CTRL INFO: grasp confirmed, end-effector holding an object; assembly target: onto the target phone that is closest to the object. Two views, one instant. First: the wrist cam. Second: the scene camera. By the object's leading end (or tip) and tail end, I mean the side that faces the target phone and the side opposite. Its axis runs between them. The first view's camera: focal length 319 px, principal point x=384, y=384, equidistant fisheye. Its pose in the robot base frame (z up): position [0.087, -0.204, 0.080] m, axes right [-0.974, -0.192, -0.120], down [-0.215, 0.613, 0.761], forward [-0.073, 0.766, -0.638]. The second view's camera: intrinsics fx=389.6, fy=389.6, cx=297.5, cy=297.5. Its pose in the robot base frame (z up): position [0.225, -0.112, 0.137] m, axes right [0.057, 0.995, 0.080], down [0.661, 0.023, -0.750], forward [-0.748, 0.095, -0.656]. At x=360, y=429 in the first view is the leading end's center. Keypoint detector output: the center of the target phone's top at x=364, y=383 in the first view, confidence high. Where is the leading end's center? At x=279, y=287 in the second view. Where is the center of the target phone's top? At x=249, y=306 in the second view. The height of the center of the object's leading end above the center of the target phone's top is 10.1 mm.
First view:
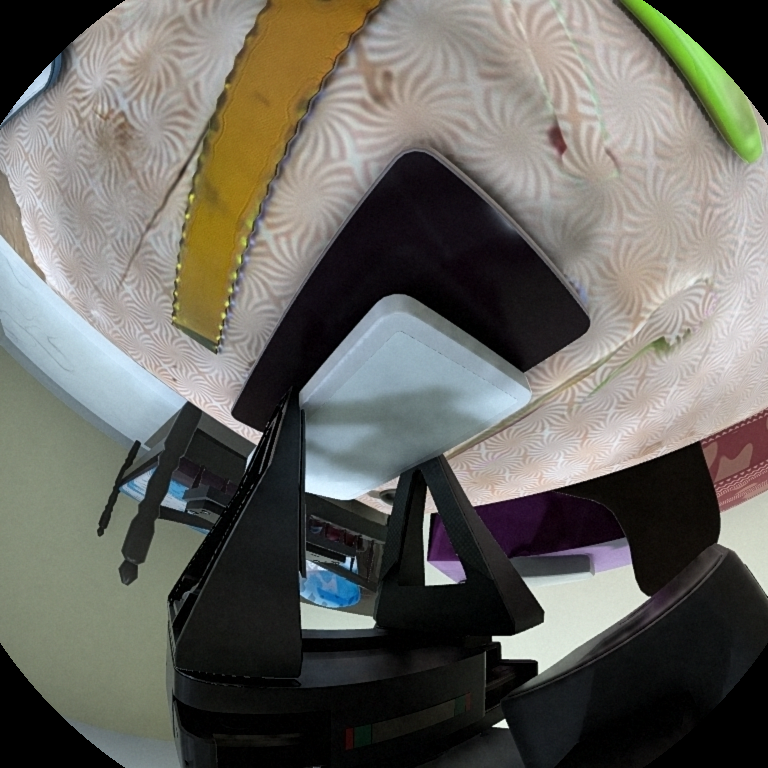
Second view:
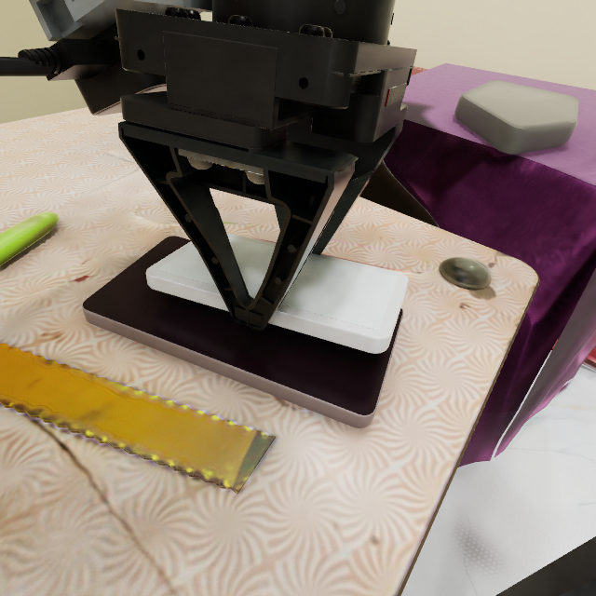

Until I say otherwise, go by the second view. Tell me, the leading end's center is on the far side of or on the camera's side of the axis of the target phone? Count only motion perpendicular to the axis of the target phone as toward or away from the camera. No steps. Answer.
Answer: Far side

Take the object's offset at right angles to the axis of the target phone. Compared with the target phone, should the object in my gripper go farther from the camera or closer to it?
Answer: It should go closer to the camera.

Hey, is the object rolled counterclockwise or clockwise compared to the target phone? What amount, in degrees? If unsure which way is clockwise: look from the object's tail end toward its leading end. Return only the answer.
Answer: Clockwise, 1 degree

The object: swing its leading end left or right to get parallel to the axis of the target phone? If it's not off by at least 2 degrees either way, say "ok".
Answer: ok

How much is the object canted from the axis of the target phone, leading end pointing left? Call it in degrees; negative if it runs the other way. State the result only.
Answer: -1

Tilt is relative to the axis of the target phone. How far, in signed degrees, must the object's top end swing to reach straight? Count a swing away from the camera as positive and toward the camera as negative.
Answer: -9°

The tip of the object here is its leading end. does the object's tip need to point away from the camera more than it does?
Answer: yes
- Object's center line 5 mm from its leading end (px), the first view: x=360, y=441
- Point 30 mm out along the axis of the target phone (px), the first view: x=348, y=460
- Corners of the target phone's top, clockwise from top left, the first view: x=411, y=134, x=600, y=327, x=349, y=472, x=226, y=416
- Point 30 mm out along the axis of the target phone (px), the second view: x=248, y=254
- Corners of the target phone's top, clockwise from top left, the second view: x=73, y=306, x=170, y=232, x=407, y=305, x=374, y=422
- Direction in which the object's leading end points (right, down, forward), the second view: [-0.06, 0.84, 0.54]
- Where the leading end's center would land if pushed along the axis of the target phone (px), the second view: x=278, y=303
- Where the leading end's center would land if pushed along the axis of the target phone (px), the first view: x=365, y=407
